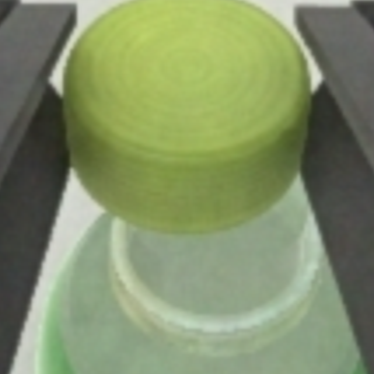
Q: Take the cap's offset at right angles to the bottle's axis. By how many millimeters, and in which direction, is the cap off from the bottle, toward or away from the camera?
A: 2 mm away from the camera
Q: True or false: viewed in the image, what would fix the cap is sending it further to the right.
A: True
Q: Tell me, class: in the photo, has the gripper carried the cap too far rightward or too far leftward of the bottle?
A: It has carried it too far leftward.
